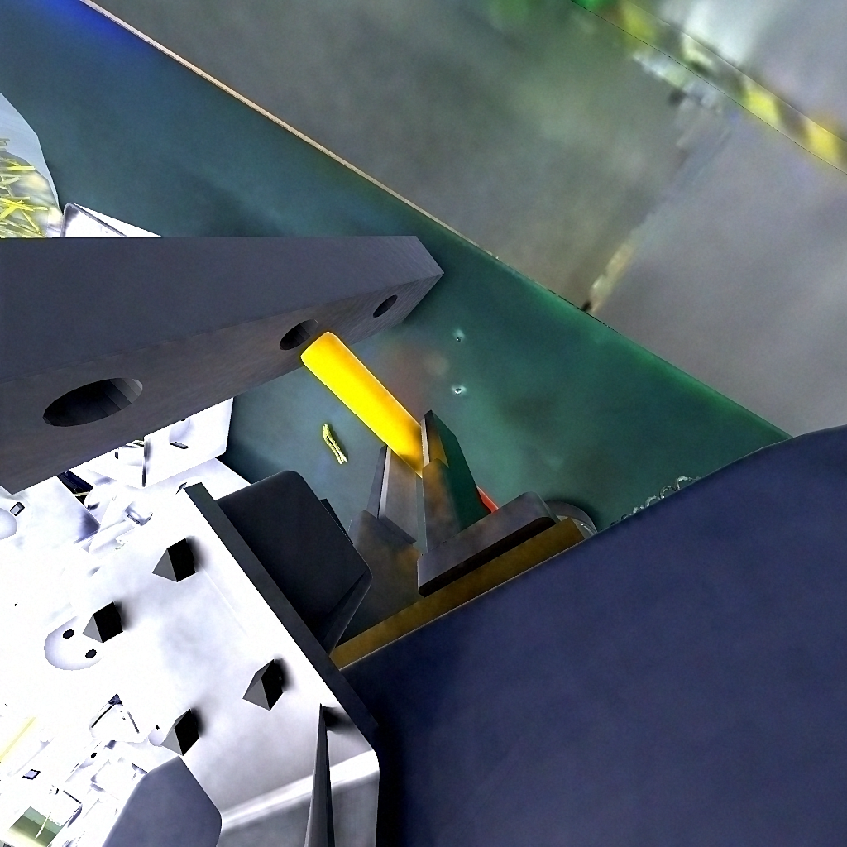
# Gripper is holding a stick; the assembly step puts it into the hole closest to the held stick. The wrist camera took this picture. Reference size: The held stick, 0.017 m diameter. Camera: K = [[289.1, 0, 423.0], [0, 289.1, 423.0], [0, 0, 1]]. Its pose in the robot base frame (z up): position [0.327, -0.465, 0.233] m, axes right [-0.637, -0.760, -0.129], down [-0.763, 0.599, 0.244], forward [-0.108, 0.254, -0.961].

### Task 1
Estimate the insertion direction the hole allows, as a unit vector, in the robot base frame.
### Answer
[1.00, 0.00, 0.00]

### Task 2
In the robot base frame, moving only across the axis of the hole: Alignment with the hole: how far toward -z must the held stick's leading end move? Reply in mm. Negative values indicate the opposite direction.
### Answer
-1

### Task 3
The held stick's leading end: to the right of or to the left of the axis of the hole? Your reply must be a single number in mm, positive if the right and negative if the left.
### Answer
+2

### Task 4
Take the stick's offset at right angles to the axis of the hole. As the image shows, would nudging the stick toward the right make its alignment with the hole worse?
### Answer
Yes

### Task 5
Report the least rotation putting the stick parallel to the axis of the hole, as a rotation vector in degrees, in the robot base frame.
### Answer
[0, 14, 1]

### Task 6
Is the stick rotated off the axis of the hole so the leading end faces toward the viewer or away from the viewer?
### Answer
toward

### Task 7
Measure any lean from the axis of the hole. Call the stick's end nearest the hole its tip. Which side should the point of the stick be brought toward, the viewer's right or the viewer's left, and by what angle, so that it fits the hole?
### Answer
The viewer's right, 4°

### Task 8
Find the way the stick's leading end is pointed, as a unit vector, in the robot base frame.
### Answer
[0.97, -0.01, 0.24]

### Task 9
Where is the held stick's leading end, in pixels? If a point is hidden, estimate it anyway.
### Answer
[314, 344]

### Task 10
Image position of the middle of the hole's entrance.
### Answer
[299, 335]

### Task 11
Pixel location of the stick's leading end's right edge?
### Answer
[329, 330]

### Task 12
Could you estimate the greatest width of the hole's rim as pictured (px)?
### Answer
46 px

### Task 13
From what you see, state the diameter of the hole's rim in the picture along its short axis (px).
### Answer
18 px

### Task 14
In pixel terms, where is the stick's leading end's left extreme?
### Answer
[299, 357]

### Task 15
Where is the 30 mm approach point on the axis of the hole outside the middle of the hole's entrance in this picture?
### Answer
[349, 393]

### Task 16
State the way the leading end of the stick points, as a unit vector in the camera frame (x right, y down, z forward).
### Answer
[-0.64, -0.69, -0.33]

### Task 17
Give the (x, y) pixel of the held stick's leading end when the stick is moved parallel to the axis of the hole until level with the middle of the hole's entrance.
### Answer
[303, 331]

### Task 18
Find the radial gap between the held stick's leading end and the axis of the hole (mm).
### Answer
2 mm

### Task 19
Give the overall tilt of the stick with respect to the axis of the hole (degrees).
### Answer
14 degrees
